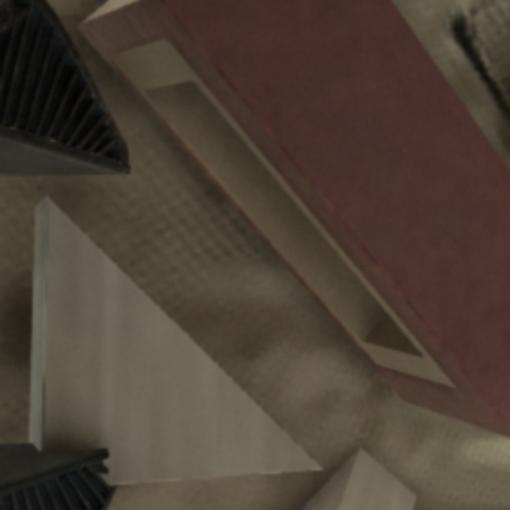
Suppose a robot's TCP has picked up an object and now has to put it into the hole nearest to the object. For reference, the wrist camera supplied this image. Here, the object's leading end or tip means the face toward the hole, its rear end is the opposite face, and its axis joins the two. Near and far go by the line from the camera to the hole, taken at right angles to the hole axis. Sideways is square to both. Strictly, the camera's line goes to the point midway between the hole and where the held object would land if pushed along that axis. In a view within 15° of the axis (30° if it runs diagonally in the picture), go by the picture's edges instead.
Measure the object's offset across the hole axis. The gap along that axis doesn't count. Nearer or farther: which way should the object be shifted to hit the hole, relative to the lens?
Farther
